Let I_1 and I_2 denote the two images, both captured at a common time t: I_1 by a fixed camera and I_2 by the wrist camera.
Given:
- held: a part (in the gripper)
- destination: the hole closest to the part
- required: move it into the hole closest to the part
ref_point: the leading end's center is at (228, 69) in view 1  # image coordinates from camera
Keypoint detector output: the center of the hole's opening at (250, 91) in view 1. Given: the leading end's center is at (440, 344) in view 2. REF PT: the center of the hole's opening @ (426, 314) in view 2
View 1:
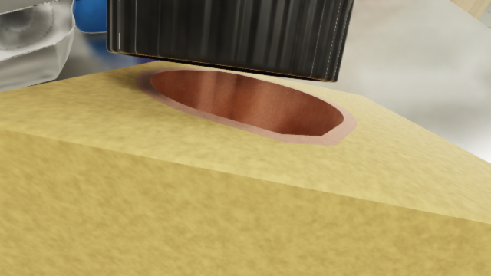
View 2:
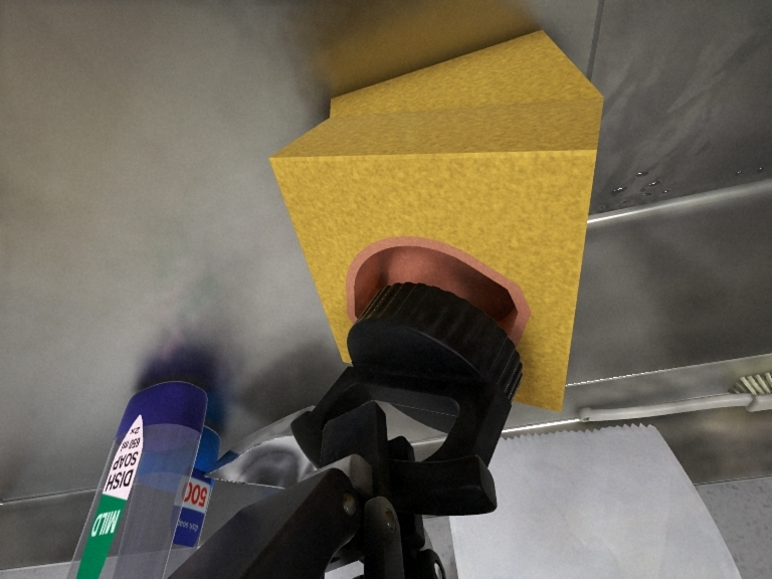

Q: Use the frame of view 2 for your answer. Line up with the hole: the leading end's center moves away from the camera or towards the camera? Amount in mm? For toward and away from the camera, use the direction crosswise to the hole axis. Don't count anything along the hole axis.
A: 4.8 mm towards

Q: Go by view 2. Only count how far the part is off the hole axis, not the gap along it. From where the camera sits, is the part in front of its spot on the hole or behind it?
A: behind

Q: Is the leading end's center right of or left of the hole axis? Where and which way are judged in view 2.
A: Right

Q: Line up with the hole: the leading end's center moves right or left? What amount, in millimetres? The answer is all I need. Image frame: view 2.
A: 10.8 mm left

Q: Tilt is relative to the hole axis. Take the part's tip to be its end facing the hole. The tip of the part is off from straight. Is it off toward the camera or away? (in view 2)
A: toward

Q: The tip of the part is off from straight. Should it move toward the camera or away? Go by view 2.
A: away
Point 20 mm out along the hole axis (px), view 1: (261, 35)
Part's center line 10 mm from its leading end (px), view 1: (231, 36)
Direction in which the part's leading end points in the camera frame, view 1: [-0.13, 0.96, 0.27]
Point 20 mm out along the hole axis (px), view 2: (409, 347)
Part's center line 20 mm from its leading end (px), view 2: (418, 381)
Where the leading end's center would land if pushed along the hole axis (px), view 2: (446, 331)
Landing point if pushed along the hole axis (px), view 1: (224, 91)

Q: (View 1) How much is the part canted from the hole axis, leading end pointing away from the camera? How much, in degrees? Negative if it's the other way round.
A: -8

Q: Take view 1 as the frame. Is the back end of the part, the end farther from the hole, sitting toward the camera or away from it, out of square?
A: Away from it
